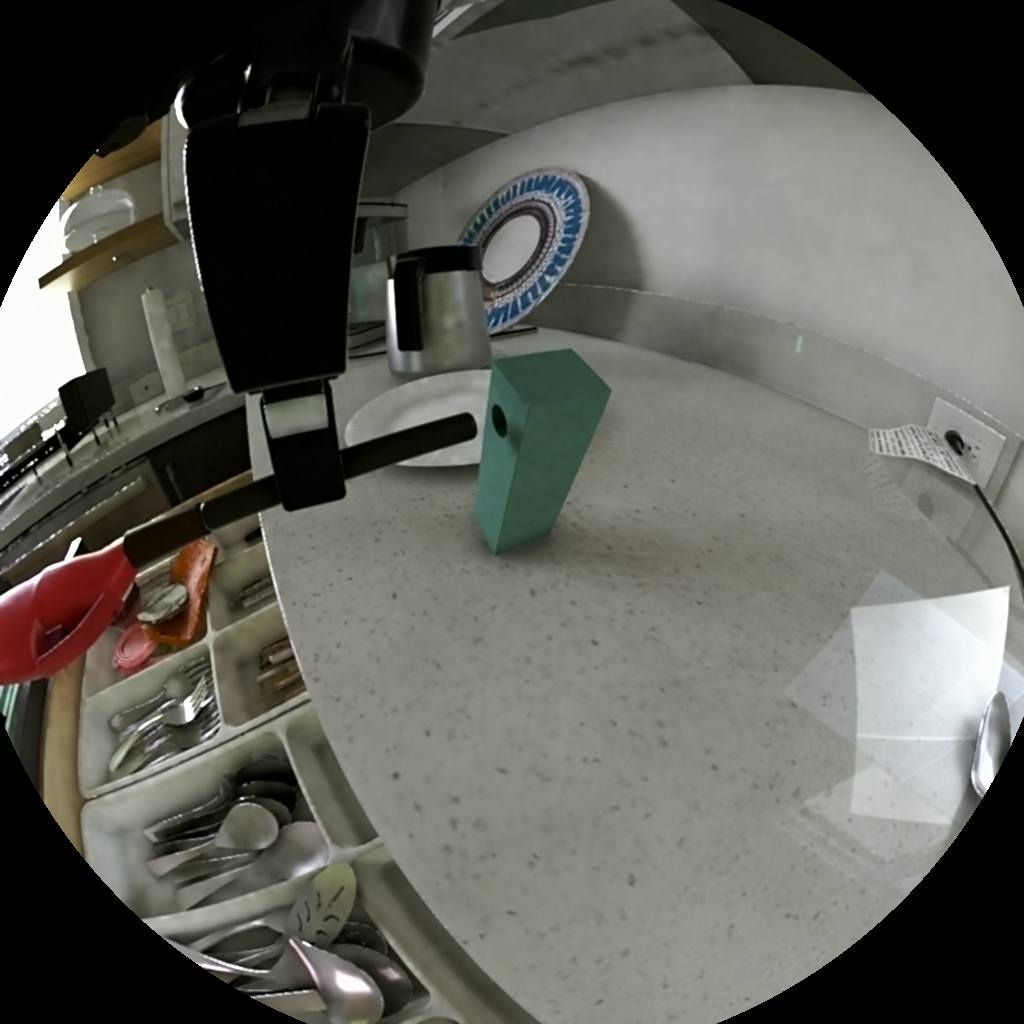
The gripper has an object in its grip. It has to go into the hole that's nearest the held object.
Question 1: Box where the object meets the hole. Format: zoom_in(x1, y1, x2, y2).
zoom_in(380, 330, 560, 510)
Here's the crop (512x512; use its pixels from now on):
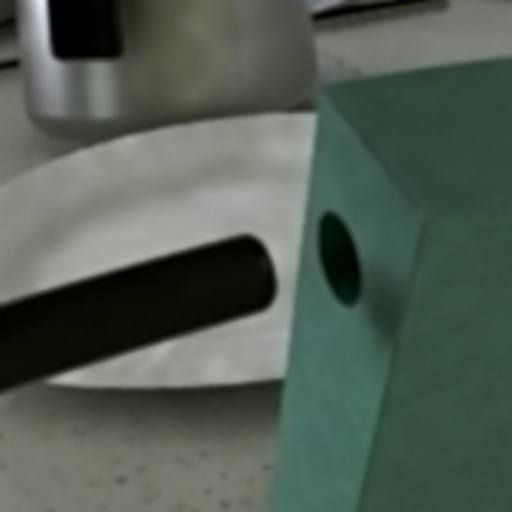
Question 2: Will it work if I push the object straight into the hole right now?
Not yet. Move the object 1.1 mm down in the image and 2.1 mm away from the camera. Then guide it straight in.
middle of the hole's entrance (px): (338, 259)
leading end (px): (265, 269)
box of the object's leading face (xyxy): [249, 230, 283, 308]
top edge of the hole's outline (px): (326, 211)
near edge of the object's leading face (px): (279, 265)
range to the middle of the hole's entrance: 14.6 cm
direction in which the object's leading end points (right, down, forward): [0.87, -0.33, 0.37]
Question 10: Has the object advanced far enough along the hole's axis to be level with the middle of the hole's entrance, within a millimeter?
no
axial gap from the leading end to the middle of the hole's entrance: 11.1 mm
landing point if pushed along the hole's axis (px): (342, 250)
